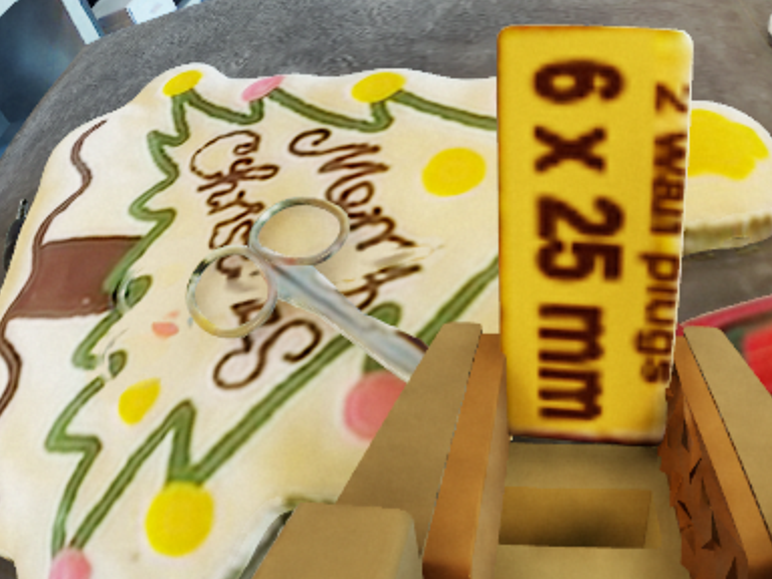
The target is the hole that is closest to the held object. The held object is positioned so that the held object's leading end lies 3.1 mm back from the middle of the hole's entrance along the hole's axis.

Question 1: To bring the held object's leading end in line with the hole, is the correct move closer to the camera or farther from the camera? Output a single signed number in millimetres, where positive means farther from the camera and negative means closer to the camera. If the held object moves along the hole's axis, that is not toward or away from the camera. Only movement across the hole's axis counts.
-11.3
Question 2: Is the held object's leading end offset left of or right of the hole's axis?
Right
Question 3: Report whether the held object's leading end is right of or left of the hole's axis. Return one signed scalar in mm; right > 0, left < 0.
1.8
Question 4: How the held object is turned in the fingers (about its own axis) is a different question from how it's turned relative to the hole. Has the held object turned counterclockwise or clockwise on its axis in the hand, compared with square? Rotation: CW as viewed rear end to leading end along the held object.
Clockwise
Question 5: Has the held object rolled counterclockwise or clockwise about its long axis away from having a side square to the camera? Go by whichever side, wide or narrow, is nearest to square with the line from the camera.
Clockwise
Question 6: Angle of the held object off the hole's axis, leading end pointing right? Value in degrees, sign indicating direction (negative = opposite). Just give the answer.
-1
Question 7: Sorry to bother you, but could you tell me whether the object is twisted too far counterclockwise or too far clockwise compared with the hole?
Clockwise
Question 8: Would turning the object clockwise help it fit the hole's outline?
No.
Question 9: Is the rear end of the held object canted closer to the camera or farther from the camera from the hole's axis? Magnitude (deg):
Farther, 1 deg
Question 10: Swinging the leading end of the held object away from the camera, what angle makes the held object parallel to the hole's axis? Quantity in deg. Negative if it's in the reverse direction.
1
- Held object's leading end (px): (582, 428)
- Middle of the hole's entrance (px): (561, 516)
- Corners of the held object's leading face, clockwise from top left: (510, 405), (660, 417), (663, 452), (497, 438)
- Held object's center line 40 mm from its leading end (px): (597, 41)
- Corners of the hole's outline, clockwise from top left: (471, 485), (653, 489), (663, 548), (457, 542)
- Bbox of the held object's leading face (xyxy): [497, 405, 663, 452]
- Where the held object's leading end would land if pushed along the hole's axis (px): (581, 450)
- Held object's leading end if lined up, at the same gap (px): (562, 491)
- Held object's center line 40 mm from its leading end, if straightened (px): (593, 40)
